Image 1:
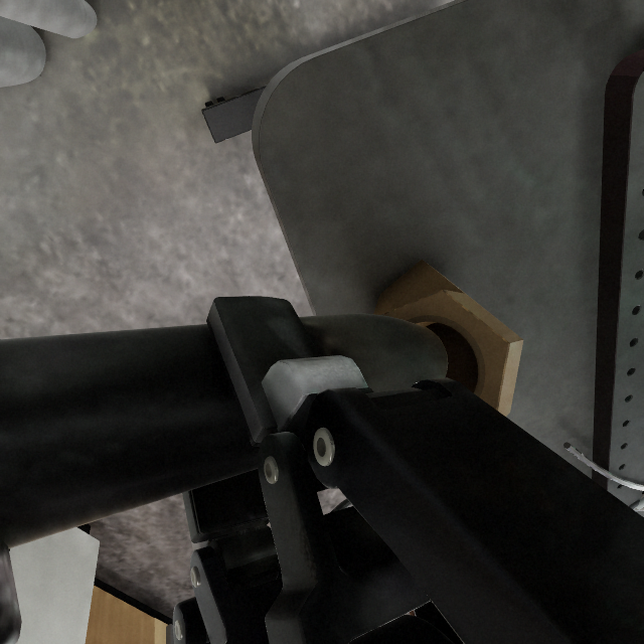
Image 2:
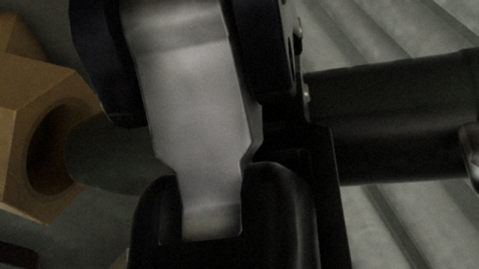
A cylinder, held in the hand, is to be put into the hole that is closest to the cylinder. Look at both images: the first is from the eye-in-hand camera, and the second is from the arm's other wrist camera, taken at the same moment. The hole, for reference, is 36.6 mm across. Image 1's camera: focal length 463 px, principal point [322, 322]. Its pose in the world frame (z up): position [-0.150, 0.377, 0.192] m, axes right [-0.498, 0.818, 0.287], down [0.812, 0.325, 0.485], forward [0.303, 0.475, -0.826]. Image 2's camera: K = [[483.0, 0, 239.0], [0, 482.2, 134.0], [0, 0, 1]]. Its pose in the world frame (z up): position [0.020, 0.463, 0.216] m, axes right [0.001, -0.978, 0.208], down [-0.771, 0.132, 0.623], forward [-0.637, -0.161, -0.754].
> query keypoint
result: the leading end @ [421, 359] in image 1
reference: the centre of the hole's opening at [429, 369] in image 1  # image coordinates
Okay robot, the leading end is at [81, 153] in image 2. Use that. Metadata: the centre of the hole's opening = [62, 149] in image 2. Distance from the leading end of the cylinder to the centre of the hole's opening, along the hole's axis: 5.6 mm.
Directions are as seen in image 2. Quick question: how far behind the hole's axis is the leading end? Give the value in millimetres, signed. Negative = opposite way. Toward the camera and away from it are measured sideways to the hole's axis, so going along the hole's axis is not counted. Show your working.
Image 2: leading end at [81, 153], hole at [62, 149]
Image 1: leading end at [421, 359], hole at [429, 369]
Let g be the gap along the axis, d the offset away from image 2's camera, and s the offset downward in image 2
s ≈ -0.6 mm
In image 2 it looks 7.2 mm out along the axis: 0.81 g + 0.58 d = 7.2
In image 1 it looks -4.4 mm across the axis (down is positive): -0.97 d + 0.24 s = -4.4
Solving: g = 5.7 mm, d = 4.4 mm
Final answer: 4.4
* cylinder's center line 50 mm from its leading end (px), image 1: [318, 379]
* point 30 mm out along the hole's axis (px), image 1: [400, 377]
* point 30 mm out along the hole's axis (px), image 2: [129, 170]
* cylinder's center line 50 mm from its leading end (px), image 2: [202, 141]
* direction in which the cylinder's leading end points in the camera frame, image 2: [-0.96, 0.10, 0.27]
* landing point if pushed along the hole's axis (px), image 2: [69, 150]
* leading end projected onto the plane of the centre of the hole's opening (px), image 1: [426, 358]
